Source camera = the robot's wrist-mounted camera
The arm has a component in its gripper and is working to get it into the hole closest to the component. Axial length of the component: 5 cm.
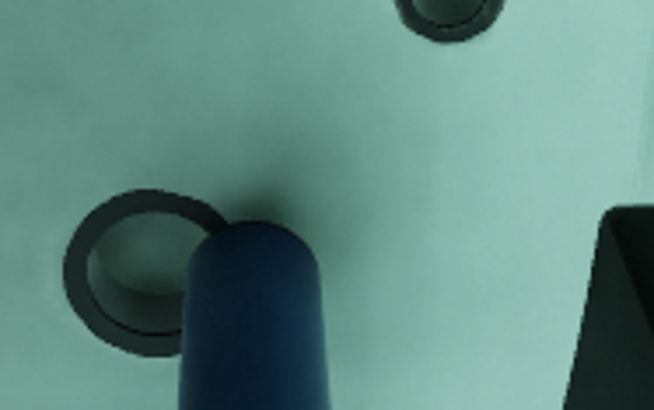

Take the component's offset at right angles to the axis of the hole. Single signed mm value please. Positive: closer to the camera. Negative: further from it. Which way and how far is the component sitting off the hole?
1.7

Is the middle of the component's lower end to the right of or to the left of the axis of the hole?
Right

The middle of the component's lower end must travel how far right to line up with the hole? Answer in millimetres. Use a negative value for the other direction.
-11.5

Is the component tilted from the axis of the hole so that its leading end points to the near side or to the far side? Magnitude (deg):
Far side, 1°
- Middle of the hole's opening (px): [156, 275]
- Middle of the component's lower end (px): [252, 279]
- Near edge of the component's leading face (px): [255, 218]
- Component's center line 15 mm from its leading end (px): [253, 356]
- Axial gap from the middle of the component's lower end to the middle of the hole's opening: 2.9 mm
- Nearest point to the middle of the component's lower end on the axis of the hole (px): [154, 289]
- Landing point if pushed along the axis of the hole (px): [252, 265]
